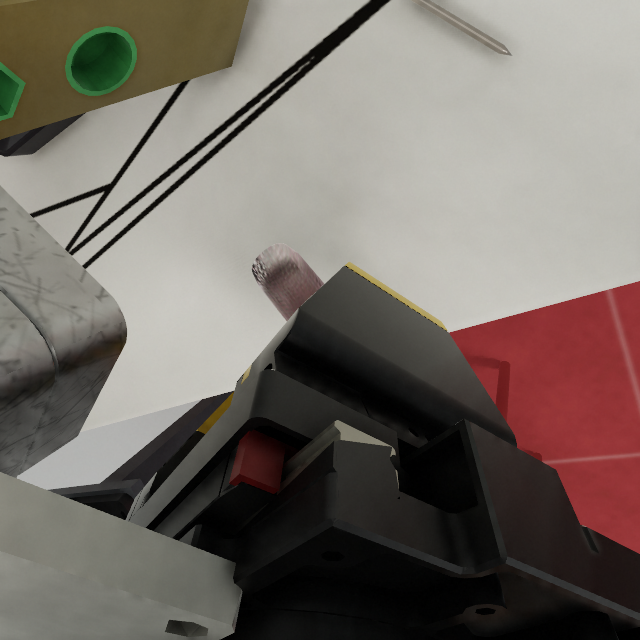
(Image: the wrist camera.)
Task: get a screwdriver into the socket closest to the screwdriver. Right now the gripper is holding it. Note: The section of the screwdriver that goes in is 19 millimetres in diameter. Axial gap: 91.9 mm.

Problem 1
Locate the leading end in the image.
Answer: [266, 255]
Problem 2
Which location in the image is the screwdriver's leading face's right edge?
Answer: [282, 241]
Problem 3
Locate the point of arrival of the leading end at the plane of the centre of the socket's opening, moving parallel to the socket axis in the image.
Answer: [103, 63]
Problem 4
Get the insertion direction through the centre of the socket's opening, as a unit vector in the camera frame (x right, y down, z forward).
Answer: [-0.65, -0.76, -0.02]
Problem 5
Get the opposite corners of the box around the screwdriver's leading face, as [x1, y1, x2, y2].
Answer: [249, 240, 283, 269]
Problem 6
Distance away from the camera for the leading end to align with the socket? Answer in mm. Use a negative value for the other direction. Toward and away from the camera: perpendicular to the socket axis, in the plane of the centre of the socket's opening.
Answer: -0.2
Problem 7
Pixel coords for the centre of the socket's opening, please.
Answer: [103, 63]
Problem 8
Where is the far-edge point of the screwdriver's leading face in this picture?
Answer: [272, 261]
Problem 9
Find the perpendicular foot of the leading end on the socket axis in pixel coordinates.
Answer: [266, 255]
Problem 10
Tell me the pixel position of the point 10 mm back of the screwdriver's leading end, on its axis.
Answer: [282, 275]
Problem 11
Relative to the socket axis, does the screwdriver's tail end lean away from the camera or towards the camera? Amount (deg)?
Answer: 14° towards
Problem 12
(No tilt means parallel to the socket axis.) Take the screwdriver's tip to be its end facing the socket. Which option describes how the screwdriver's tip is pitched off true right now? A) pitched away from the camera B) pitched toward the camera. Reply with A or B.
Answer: A
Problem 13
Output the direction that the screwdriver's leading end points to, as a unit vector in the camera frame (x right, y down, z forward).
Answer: [-0.62, -0.75, 0.21]
